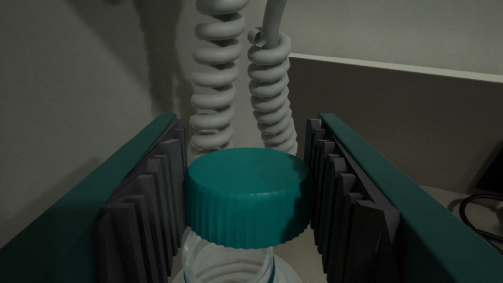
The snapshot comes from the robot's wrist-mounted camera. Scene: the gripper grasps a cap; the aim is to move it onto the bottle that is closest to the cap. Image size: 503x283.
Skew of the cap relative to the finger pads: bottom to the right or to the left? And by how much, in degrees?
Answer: 0°
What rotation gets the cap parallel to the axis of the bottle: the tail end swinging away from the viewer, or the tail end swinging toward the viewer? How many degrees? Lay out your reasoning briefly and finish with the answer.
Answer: Bottom at x=248, y=209
10 mm back along its center line: x=248, y=173
If it were straight, that would be at x=247, y=183
The difference has a component of 11.5 px away from the viewer
At about 3.03 px/mm, that's 11.5 / 3.03 = 3.8 mm
Its tail end leans asin(3.8 / 10) = 22° that way, so its bottom points toward the viewer
Final answer: 22° toward
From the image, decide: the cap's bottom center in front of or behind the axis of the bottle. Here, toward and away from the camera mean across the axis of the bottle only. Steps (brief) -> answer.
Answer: Bottom at x=248, y=209, bottle at x=227, y=246
Gap along the axis ≈ 20.4 mm
Pushed straight on, it lands at x=249, y=251
Its miss has a component of 7.3 px toward the viewer
Scale that way ≈ 3.01 px/mm
Offset = 7.3 / 3.01 = 2.4 mm
Final answer: In front
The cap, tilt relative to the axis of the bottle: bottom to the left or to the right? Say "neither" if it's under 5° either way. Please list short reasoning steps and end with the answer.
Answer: Bottom at x=248, y=209
10 mm back along its center line: x=248, y=173
If it were straight, that would be at x=247, y=183
The difference has a component of 2.4 px to the right
At about 4.13 px/mm, that's 2.4 / 4.13 = 0.6 mm
Its tail end leans asin(0.6 / 10) = 3° that way, so its bottom points to the left
Final answer: neither
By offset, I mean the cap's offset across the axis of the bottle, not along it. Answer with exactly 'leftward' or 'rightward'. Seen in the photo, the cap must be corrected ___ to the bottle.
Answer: leftward
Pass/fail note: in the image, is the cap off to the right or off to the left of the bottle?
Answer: Off to the right
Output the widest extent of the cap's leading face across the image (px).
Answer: 126
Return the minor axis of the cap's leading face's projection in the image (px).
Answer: 66
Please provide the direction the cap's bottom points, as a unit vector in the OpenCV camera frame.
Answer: [-0.01, 0.96, 0.29]
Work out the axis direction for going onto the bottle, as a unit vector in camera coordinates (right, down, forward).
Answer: [0.01, 0.77, 0.64]
